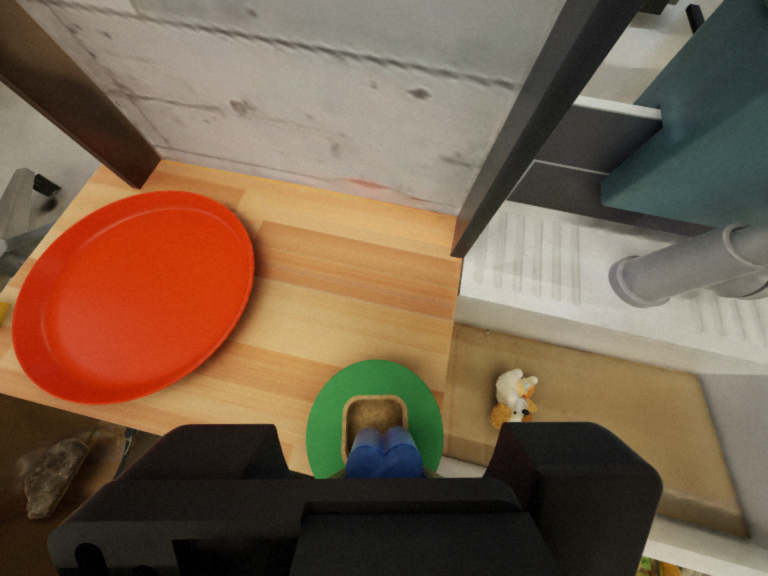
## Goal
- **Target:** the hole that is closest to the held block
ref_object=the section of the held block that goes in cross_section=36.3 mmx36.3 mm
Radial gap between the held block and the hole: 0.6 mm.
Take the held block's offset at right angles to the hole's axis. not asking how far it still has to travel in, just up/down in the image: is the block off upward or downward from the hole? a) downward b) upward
a
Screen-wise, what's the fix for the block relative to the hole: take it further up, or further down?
Take it further up on the screen.
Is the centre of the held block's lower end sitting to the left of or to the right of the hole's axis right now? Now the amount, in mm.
right, 5.5 mm
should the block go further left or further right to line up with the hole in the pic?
further left
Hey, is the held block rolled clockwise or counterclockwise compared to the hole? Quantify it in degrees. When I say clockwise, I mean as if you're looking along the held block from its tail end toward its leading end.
counterclockwise, 1°
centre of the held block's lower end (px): [383, 460]
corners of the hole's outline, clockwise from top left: [346, 399], [403, 398], [405, 464], [344, 466]
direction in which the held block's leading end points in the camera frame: [-0.01, 0.33, 0.94]
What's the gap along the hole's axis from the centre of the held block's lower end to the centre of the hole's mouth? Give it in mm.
Hard to tell when looking along the axis: about 1 to 20 mm. A look from the side would help.
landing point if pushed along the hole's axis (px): [383, 458]
